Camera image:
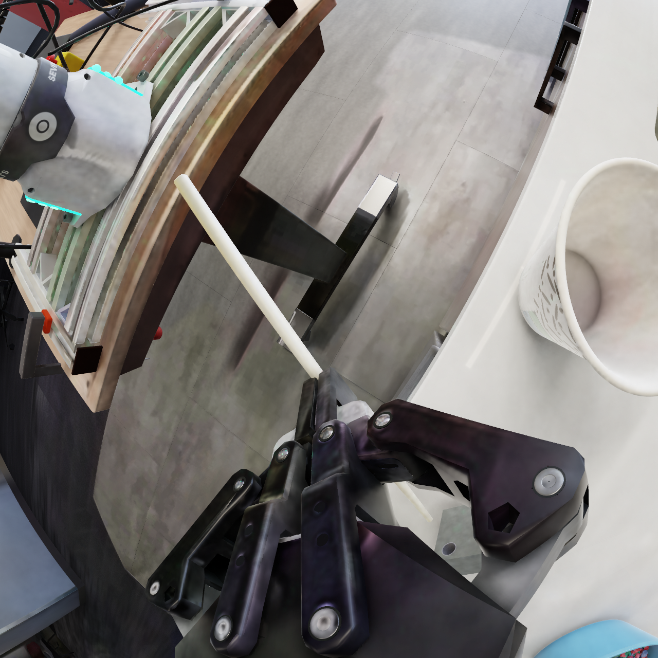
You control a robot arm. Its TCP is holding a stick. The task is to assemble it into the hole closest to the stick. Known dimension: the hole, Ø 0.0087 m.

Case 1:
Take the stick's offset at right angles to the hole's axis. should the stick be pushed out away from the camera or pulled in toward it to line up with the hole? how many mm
pulled in toward the camera, 7 mm
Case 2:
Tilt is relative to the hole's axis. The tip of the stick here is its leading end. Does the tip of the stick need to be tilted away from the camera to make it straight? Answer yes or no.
no
